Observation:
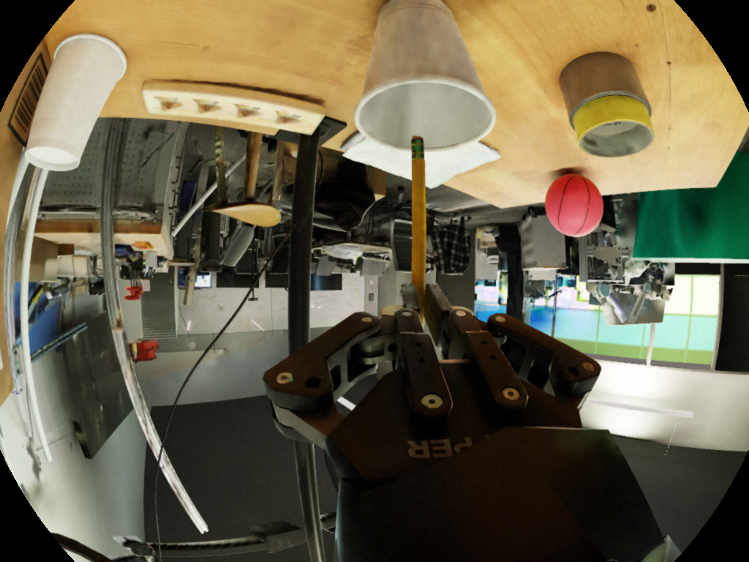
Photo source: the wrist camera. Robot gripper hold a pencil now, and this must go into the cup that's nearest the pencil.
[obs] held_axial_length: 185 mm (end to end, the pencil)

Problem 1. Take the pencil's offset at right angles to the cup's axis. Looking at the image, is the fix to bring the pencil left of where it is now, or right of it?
The fix is to bring it right.
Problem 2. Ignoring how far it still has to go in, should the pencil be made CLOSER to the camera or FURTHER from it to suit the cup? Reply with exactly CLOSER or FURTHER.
CLOSER
